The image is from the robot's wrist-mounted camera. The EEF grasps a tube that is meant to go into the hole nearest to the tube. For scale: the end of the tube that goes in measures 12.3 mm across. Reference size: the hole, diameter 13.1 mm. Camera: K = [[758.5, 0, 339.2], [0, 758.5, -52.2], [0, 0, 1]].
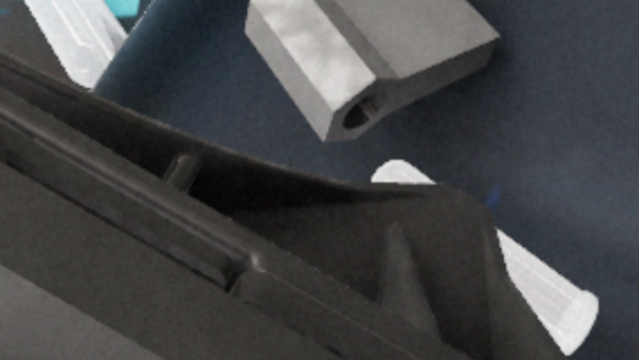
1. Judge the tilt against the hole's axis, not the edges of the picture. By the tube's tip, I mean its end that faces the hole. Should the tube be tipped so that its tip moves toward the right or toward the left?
Its tip should move toward the right.
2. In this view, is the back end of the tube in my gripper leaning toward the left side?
No
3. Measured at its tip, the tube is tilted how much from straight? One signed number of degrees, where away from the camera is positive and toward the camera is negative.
-17°
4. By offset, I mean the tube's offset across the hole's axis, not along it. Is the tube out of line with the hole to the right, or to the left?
left
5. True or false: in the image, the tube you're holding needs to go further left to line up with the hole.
False
